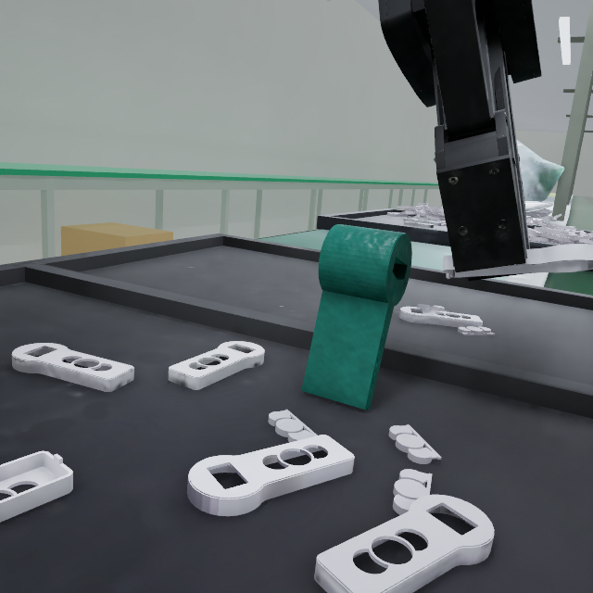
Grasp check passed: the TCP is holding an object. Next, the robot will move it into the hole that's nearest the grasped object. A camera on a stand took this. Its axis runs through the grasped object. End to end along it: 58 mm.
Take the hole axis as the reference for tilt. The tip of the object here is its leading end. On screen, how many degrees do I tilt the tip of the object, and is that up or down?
13°, up

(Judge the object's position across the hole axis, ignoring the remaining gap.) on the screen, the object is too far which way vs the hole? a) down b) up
b

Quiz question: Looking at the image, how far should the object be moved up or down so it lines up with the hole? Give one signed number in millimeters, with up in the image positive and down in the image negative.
-3.7 mm
